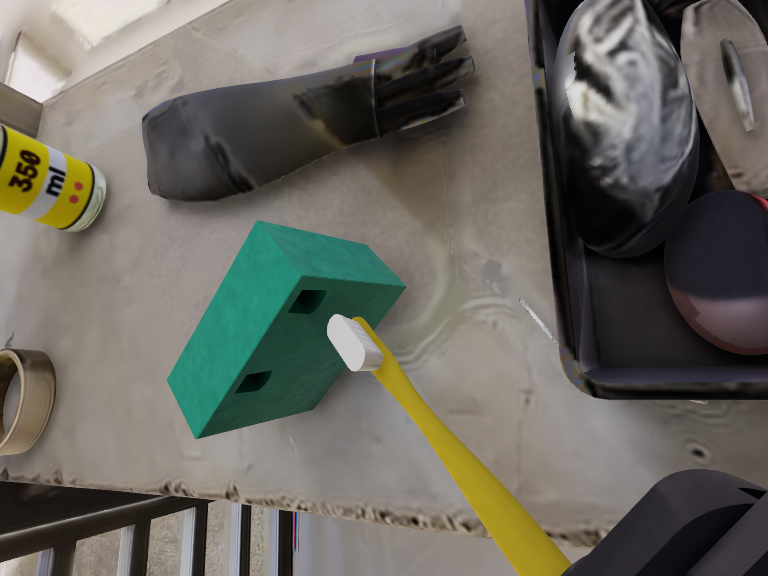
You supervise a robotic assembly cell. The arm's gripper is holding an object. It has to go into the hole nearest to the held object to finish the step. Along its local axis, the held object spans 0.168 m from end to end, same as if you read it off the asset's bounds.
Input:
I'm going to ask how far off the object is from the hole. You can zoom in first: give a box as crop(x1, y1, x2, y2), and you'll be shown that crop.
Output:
crop(260, 250, 430, 420)
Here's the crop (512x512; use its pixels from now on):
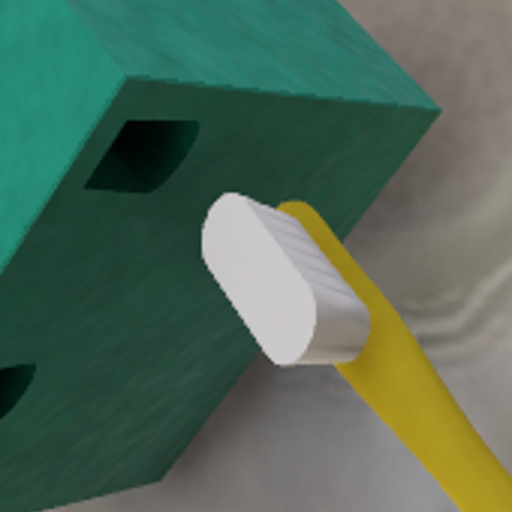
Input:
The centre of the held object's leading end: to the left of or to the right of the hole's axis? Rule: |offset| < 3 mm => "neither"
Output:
right
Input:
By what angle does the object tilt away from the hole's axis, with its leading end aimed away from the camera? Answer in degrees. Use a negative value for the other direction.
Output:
18.6
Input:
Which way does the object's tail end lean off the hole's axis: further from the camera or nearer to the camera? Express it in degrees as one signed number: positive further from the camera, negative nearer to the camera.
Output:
-18.6
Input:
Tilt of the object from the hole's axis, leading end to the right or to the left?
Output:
right
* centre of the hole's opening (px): x=146, y=156
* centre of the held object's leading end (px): x=247, y=216
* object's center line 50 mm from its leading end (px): x=434, y=467
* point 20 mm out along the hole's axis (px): x=222, y=254
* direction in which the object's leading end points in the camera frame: [-0.48, -0.50, 0.72]
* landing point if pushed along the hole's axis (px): x=180, y=133
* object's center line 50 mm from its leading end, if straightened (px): x=479, y=502
